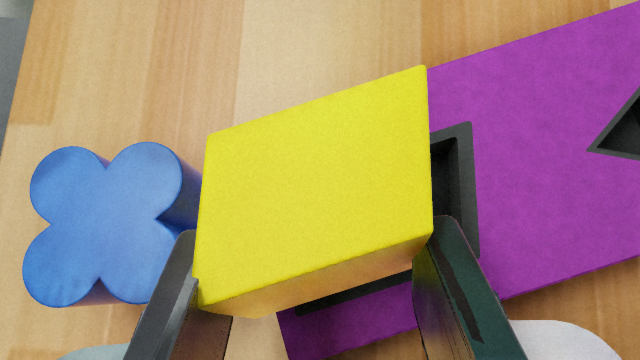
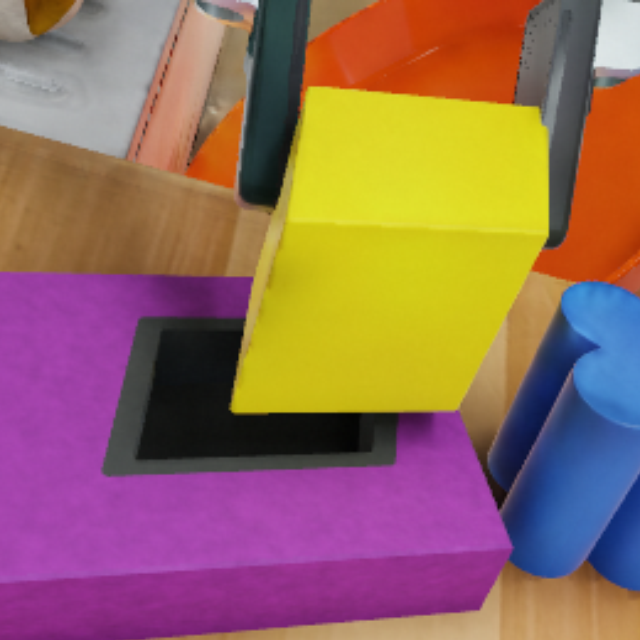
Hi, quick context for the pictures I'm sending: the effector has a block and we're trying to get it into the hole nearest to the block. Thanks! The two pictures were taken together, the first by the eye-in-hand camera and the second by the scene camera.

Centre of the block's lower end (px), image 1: (334, 232)
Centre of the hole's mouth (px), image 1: (386, 215)
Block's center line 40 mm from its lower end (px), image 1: (312, 182)
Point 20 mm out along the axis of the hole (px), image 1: (391, 199)
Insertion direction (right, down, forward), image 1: [0.08, 0.24, 0.97]
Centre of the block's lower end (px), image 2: (354, 348)
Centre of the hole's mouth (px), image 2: (265, 390)
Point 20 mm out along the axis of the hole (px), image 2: (288, 300)
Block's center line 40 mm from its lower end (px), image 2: (428, 159)
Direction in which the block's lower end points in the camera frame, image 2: [-0.29, 0.52, 0.80]
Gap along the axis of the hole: 8 mm
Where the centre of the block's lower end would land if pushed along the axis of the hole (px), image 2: (342, 384)
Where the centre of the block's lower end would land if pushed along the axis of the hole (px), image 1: (336, 236)
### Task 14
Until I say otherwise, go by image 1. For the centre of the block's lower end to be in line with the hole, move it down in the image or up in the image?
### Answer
Up
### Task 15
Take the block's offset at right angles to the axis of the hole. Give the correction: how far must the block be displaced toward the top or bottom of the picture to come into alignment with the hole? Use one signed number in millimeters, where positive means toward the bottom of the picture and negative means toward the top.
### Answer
-5 mm
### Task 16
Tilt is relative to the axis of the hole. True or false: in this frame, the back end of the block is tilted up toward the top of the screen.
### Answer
True
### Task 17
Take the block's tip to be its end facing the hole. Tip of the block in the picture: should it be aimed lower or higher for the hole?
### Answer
higher
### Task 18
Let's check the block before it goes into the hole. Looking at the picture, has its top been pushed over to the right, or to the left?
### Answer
Left
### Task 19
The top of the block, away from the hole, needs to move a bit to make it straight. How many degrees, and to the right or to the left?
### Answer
2.1° to the right
